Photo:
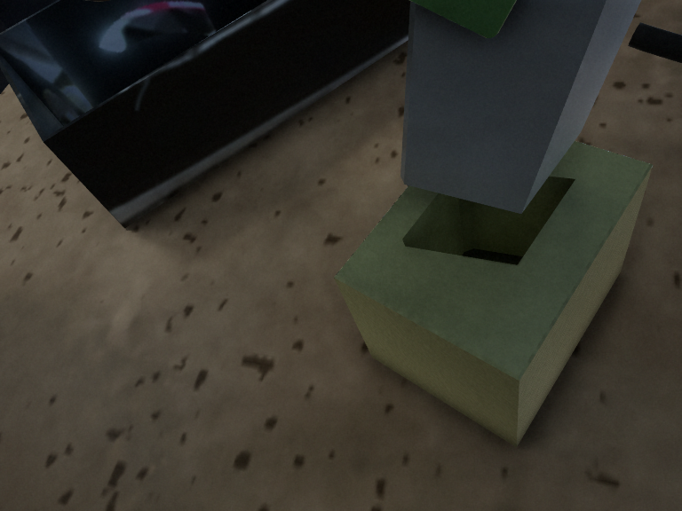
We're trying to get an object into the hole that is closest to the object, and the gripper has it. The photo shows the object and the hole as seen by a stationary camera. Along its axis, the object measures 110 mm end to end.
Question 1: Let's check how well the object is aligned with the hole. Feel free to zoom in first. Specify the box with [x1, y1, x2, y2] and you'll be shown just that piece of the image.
[310, 20, 680, 390]
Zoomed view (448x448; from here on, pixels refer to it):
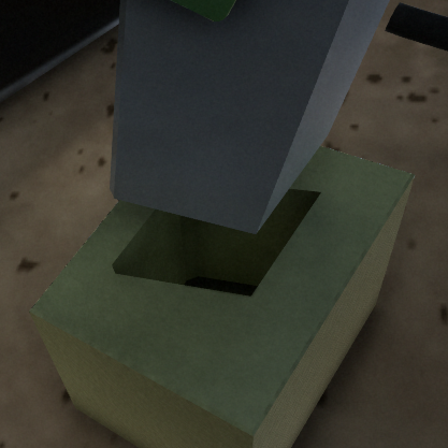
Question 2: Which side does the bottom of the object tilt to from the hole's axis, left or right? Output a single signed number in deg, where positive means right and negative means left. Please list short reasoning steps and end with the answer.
Bottom at x=218, y=164
30 mm back along its center line: x=252, y=37
If it were straight, that would be at x=213, y=31
The difference has a component of 38.7 px right
At about 6.75 px/mm, that's 38.7 / 6.75 = 5.7 mm
Its top leans asin(5.7 / 30) = 11° that way, so its bottom points left
Final answer: -11
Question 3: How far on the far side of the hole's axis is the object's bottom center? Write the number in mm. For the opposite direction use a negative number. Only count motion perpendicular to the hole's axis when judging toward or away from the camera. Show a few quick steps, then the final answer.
Bottom at x=218, y=164, hole at x=213, y=231
Gap along the axis ≈ 16.6 mm
Pushed straight in, it lands at x=220, y=218
Its miss has a component of 12.6 px to the far side
Scale that way ≈ 3.73 px/mm
Offset = 12.6 / 3.73 = 3.4 mm
Final answer: 3.4
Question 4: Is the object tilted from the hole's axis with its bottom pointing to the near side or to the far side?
far side
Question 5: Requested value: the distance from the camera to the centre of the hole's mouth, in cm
14.7 cm
